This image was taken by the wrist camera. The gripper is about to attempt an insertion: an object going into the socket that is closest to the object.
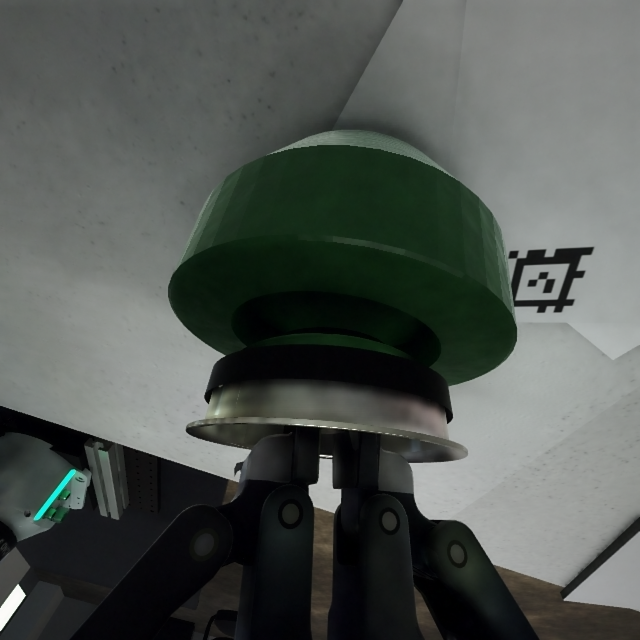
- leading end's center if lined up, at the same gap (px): [330, 359]
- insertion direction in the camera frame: [0.16, -0.88, 0.45]
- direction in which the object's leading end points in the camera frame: [0.08, -0.88, 0.46]
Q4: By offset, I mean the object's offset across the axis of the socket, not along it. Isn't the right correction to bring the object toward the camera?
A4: No
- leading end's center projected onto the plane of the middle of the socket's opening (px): [332, 340]
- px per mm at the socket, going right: 2.6
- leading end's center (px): [330, 353]
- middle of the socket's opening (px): [332, 347]
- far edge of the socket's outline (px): [327, 376]
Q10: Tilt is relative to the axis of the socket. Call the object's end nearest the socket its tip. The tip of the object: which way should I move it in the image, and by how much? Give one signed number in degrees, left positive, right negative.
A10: -4°
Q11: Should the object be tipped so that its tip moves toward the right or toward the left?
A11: Its tip should move toward the right.
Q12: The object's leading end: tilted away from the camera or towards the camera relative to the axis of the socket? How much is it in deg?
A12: away, 1°
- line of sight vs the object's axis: 68°
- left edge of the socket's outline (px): [233, 331]
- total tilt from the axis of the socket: 4°
